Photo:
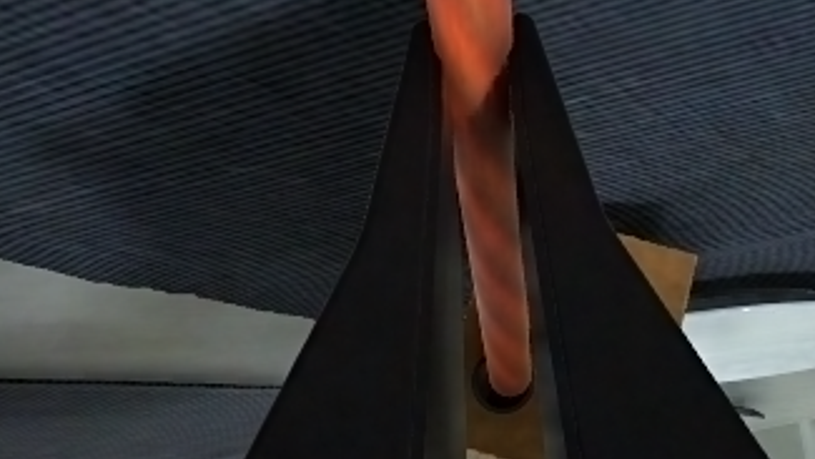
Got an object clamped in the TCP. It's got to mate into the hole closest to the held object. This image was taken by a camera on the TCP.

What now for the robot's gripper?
Tilt the object's rear end 7° toward the bottom of the picture, pivoting on its leading end. Shift the object 1.5 mm to the left. Then push it straight in.
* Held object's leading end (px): (510, 376)
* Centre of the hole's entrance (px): (503, 380)
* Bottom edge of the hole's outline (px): (502, 408)
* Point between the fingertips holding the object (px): (479, 53)
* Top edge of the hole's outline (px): (503, 353)
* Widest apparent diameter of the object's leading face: 42 px
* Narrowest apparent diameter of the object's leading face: 41 px
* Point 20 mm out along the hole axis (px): (499, 364)

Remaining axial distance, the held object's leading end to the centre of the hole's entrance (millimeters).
Can't tell exactly when looking along the axis: roughly 0 to 25 mm. A look from the side would help.
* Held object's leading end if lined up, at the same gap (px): (502, 378)
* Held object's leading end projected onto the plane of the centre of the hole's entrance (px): (510, 378)
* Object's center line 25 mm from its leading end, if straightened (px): (506, 354)
